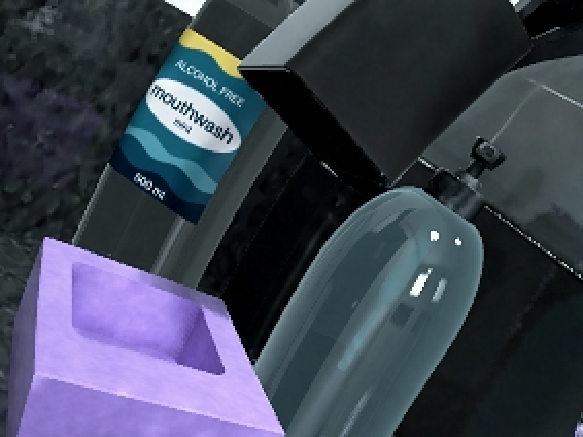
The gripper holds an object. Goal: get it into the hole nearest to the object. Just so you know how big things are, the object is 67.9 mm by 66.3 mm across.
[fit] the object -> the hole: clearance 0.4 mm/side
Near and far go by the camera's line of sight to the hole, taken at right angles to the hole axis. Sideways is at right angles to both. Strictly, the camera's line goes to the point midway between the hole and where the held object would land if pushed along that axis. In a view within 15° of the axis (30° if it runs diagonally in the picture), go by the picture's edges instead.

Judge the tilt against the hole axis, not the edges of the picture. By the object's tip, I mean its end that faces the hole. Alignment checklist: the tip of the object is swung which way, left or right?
left
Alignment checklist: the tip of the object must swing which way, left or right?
right
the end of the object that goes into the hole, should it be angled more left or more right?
right
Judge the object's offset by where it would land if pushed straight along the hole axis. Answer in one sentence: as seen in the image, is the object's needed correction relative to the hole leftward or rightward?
Its needed correction is leftward.
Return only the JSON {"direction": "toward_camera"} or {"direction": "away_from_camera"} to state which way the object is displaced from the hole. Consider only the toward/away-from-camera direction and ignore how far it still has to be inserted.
{"direction": "away_from_camera"}
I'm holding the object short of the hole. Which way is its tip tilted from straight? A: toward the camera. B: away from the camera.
A
